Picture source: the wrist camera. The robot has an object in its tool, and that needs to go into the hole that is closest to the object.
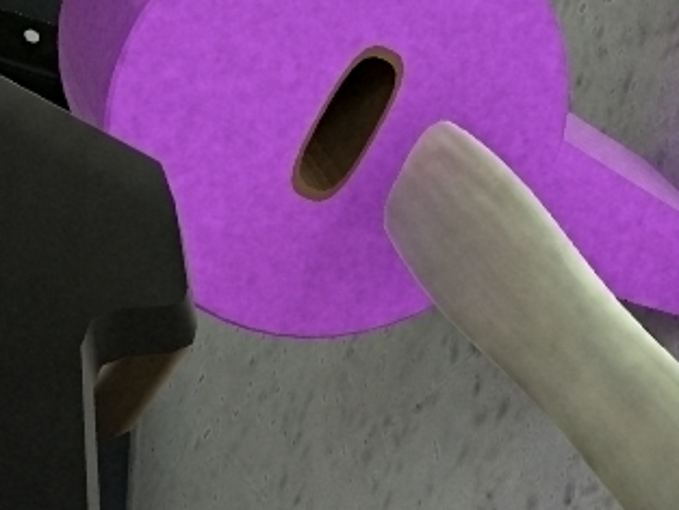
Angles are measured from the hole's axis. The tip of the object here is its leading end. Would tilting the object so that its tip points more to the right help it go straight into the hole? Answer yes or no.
no

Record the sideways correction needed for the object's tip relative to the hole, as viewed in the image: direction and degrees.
Left, 3.5°

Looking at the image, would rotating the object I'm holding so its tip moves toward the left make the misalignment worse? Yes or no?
No

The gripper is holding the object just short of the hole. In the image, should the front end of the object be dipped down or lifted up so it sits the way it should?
up

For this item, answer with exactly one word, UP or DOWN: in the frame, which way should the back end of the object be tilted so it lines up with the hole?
DOWN

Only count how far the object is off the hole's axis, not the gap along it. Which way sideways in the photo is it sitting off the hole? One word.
right

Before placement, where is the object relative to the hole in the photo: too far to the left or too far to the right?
It's too far to the right.

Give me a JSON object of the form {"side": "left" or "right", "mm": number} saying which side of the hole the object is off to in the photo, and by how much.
{"side": "right", "mm": 4.5}
